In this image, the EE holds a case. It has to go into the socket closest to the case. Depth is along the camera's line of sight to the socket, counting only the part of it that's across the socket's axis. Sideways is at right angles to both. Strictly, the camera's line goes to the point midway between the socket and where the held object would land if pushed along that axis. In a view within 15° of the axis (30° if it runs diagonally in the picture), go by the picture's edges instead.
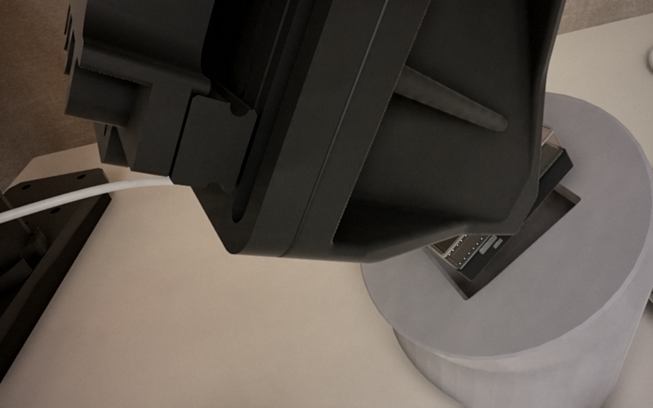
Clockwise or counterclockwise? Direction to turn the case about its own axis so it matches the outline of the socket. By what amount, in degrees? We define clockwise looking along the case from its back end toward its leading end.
7.6° clockwise

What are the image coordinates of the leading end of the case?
(469, 192)

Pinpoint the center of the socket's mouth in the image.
(475, 209)

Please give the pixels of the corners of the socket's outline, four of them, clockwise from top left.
(395, 217), (483, 132), (583, 199), (466, 302)

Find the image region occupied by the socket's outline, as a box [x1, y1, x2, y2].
[395, 132, 583, 302]

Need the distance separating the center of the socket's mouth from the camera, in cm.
14.6 cm

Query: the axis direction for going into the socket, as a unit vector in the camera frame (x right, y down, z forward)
[0.63, 0.45, 0.63]

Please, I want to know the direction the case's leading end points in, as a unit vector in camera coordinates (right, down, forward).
[0.63, 0.45, 0.63]

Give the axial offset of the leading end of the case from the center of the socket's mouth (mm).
9

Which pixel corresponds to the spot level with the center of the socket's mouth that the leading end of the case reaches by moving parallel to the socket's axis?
(481, 205)
